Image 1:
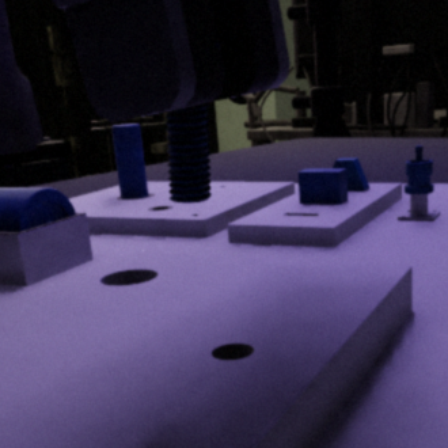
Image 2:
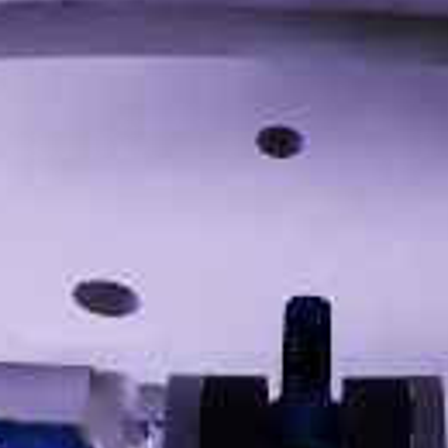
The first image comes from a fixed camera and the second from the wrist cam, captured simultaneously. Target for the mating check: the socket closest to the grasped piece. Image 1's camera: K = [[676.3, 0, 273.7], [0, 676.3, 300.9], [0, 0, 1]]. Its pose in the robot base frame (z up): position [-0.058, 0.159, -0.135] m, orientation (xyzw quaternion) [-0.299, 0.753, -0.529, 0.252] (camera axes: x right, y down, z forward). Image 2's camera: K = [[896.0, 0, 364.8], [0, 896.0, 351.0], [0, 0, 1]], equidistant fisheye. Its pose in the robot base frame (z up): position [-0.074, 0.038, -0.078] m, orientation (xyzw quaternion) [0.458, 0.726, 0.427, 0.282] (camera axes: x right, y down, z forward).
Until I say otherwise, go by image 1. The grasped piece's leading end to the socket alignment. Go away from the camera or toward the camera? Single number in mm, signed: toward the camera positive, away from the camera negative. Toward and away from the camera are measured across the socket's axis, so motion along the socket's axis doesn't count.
-4.8
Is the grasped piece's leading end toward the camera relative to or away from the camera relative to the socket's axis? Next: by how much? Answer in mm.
toward, 4.8 mm
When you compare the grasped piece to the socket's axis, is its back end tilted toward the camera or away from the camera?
toward
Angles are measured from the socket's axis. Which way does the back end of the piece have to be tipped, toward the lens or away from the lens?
Away from the lens
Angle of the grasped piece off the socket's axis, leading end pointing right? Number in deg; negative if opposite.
-4
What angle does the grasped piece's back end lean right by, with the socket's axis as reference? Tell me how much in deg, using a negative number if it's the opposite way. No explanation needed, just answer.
4
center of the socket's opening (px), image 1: [232, 351]
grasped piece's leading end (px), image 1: [190, 198]
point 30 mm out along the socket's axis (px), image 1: [220, 212]
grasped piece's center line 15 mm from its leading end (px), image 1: [187, 117]
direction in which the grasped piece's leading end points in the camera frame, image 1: [-0.01, 0.93, 0.37]
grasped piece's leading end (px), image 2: [308, 306]
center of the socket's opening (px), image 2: [280, 142]
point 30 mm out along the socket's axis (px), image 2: [267, 276]
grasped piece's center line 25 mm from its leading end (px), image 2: [304, 439]
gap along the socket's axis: 34.1 mm
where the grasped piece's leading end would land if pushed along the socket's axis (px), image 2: [317, 152]
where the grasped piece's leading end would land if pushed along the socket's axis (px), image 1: [207, 362]
